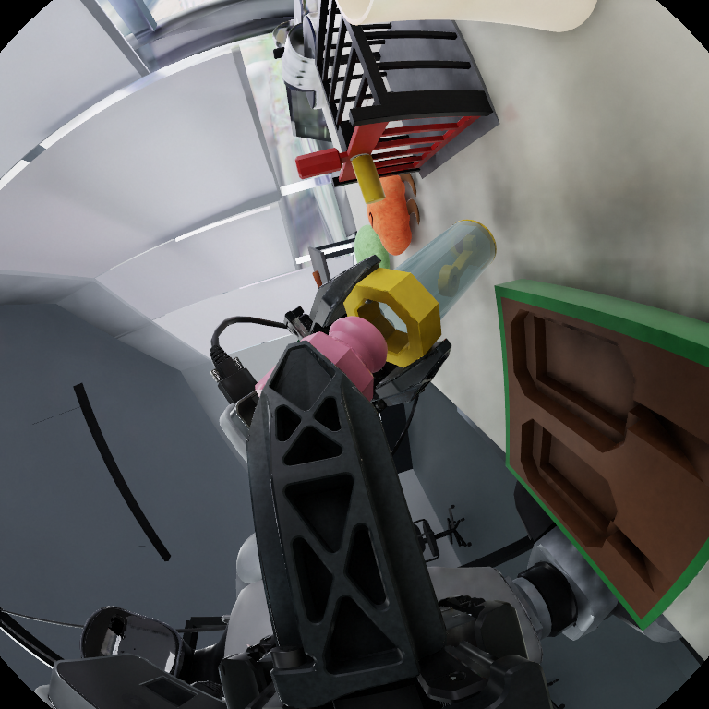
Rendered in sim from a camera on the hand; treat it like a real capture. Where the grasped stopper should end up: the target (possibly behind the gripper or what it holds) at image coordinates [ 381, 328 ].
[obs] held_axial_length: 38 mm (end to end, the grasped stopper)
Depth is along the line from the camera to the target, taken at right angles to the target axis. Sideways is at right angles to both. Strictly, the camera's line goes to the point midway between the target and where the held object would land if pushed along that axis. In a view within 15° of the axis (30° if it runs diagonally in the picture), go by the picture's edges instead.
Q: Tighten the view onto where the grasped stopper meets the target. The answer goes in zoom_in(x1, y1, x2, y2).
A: zoom_in(320, 240, 450, 370)
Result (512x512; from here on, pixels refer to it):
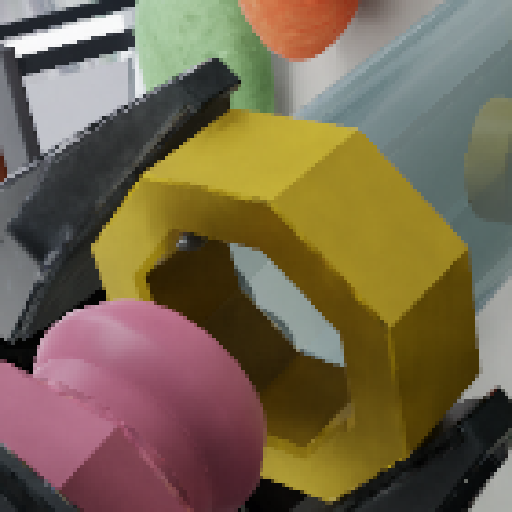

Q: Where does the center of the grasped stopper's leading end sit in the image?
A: (175, 385)

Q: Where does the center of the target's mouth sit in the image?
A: (241, 347)

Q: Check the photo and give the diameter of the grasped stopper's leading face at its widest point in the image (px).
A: 231

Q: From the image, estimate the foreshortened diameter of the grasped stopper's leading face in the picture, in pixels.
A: 124

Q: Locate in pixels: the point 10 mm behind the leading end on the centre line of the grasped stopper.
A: (106, 461)

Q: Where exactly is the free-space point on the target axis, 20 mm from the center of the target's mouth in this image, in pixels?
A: (101, 476)

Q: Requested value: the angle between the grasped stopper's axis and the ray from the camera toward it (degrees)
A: 58

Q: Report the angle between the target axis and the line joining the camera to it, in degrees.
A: 55

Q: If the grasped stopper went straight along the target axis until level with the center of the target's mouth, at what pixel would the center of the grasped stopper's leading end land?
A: (256, 312)

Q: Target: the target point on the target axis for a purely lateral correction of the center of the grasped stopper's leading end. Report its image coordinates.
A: (163, 419)

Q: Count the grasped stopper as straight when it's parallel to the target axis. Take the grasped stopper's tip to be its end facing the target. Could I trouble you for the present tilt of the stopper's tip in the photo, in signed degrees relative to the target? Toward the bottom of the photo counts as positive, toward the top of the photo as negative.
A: -5°

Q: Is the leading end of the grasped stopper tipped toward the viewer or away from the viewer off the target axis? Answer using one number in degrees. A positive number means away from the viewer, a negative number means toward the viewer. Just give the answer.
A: 1

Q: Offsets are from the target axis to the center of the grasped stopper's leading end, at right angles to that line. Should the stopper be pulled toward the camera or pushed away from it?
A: pushed

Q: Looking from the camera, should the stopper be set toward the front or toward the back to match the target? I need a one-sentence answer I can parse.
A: It should be set toward the back.
